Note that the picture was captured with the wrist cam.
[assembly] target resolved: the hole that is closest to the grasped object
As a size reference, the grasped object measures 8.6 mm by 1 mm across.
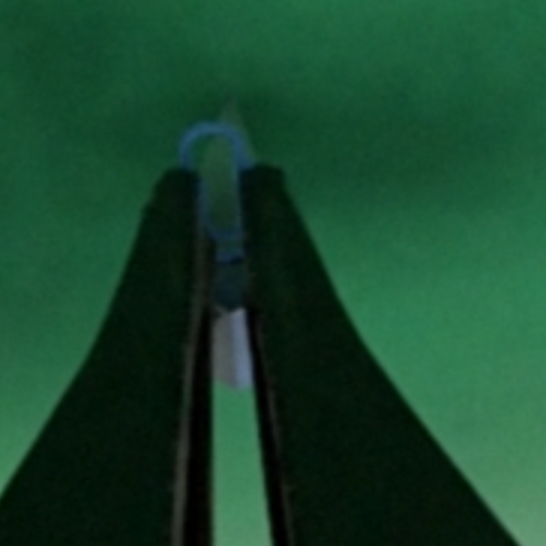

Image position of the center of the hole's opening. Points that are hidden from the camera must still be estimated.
(231, 257)
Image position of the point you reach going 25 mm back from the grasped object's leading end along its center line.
(216, 143)
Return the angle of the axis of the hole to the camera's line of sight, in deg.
30°
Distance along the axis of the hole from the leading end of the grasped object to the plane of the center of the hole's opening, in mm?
3 mm
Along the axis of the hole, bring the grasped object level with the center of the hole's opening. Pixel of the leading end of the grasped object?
(226, 268)
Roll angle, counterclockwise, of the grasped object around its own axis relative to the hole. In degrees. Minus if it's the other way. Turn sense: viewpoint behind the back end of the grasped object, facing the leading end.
1
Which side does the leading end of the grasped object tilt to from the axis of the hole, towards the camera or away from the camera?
Towards
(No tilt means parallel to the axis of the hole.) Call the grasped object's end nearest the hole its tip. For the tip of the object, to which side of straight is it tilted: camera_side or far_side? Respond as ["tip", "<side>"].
["tip", "camera_side"]
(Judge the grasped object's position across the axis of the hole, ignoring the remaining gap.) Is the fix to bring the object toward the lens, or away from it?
Away from the lens, 2 mm.
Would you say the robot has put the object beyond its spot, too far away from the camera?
No
